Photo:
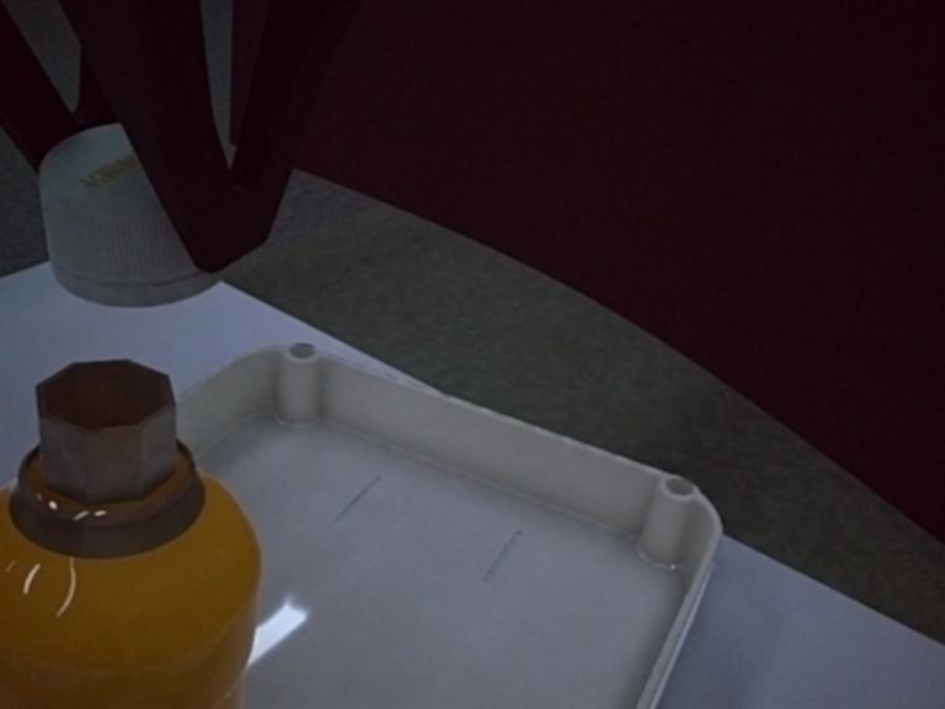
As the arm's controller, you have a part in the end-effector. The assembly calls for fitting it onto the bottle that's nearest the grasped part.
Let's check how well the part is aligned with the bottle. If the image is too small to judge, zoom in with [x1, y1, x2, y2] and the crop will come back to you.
[0, 100, 430, 530]
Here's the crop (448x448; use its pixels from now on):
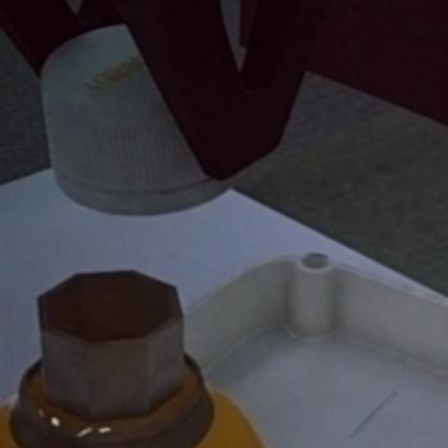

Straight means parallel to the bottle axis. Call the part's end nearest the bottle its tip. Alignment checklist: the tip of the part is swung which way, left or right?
right

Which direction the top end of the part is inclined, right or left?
It is inclined to the left.

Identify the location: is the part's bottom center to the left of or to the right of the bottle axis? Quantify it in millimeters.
Right, 7 mm

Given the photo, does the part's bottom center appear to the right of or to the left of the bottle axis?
Right

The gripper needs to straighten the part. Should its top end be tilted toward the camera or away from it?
away

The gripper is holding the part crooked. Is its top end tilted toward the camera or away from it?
toward
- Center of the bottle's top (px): (110, 306)
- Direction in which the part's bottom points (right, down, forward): [-0.06, 0.80, 0.59]
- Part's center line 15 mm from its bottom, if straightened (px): (150, 81)
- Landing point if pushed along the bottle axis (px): (154, 306)
